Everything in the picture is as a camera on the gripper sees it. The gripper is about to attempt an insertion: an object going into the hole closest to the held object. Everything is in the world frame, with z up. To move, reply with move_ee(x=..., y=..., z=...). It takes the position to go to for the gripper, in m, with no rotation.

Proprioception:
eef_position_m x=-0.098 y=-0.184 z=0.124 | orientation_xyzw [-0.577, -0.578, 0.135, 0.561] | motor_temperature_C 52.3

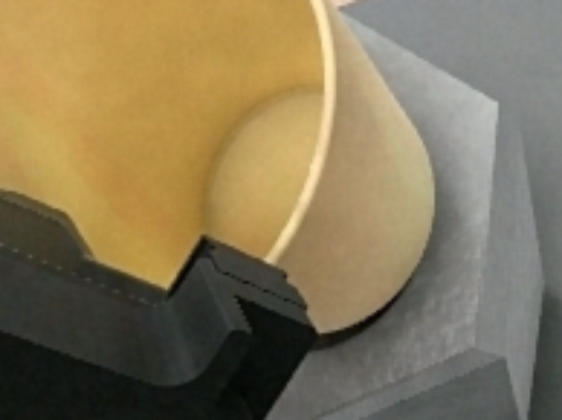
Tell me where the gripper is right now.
x=-0.098 y=-0.184 z=0.124
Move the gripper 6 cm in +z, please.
move_ee(x=-0.098, y=-0.184, z=0.184)
